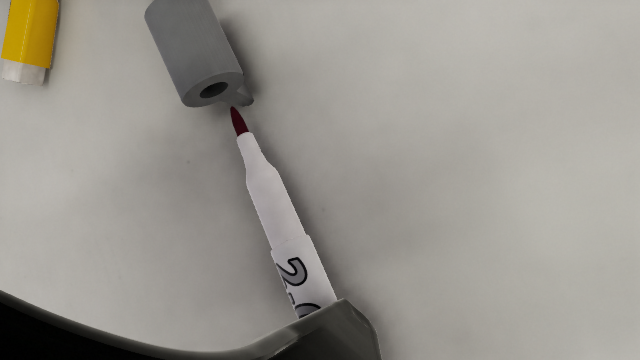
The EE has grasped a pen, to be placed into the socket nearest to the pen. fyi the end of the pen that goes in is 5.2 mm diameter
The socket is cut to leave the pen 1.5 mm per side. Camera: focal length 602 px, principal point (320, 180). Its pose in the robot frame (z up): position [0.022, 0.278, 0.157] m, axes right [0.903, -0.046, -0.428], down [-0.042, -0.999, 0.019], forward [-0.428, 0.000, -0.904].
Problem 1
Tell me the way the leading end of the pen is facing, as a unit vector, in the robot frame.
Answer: [-0.43, 0.90, -0.07]
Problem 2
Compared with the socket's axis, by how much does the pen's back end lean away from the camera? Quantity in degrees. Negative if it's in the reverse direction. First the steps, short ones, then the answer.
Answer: If it were straight, the pen would be seen about 70° from end-on
It's seen about 66° from end-on
Its back end leans 70 - 66 = 4° towards the camera, so its leading end points away from the camera
So: -4
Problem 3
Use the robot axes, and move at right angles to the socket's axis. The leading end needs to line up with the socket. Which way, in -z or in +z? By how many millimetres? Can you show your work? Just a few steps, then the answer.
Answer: Move right ≈ -2.4 mm, along [0.79, 0.38, -0.47]
Move away from the camera ≈ -0.6 mm, along [-0.43, -0.20, -0.88]
z: -2.4 × -0.47 + -0.6 × -0.88 = 1.7 mm
So: +z, 1.7 mm
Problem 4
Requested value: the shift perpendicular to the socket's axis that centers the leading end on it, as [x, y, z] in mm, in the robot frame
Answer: [-1.7, -0.8, 1.7]
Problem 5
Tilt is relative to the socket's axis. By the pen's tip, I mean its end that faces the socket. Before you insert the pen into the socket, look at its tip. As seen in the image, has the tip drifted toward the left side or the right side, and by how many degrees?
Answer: The right side, 2 degrees
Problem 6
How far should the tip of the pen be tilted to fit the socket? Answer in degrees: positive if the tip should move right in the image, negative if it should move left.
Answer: -2°
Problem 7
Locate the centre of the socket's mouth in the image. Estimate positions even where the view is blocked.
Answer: (214, 90)
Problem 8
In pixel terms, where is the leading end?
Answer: (231, 106)
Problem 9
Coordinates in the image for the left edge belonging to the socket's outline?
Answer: (199, 96)
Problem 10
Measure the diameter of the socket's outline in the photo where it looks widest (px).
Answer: 31 px
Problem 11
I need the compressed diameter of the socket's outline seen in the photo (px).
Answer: 12 px
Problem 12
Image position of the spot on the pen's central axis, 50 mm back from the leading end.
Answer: (305, 279)
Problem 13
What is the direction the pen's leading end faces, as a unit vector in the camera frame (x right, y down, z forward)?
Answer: [-0.40, -0.88, 0.25]
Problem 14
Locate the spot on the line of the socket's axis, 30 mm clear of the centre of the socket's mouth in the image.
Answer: (260, 189)
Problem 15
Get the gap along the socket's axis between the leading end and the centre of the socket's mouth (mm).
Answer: 5.9 mm
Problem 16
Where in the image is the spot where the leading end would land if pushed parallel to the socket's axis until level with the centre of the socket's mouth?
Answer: (222, 87)
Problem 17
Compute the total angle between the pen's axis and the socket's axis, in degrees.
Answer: 4°
